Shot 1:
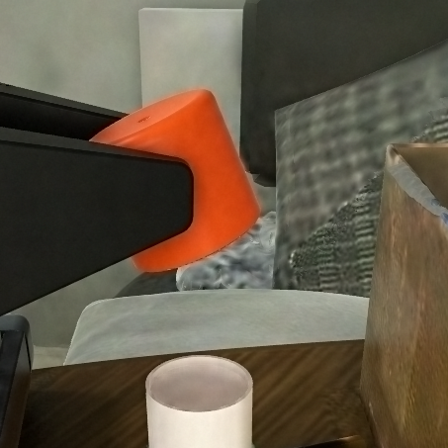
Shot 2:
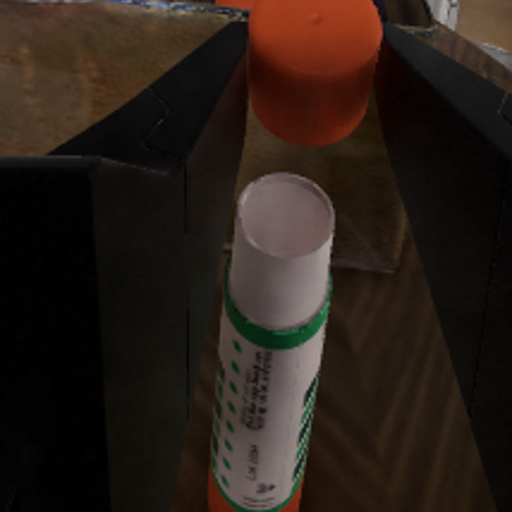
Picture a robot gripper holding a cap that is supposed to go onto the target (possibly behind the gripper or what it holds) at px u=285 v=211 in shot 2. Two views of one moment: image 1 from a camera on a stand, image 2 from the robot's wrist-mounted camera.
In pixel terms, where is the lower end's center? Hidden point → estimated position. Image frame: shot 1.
(197, 236)
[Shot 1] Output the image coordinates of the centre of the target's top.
(199, 381)
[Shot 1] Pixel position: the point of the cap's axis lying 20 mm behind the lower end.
(151, 136)
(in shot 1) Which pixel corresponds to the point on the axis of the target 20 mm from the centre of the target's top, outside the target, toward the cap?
(197, 296)
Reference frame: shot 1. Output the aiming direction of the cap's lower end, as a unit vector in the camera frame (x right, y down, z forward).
[0.39, 0.80, 0.46]
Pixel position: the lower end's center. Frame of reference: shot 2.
(308, 87)
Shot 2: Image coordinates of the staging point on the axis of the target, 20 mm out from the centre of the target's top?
(293, 139)
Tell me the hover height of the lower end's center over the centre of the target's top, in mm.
33.4 mm
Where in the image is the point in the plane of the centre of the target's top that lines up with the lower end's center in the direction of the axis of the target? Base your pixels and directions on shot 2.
(293, 211)
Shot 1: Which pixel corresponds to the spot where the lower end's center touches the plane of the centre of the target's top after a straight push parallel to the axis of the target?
(200, 386)
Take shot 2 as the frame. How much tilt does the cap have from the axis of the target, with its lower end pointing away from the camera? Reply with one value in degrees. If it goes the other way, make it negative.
22
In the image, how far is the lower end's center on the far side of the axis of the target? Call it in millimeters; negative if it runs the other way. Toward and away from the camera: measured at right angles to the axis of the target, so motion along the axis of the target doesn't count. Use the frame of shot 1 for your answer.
-1.9
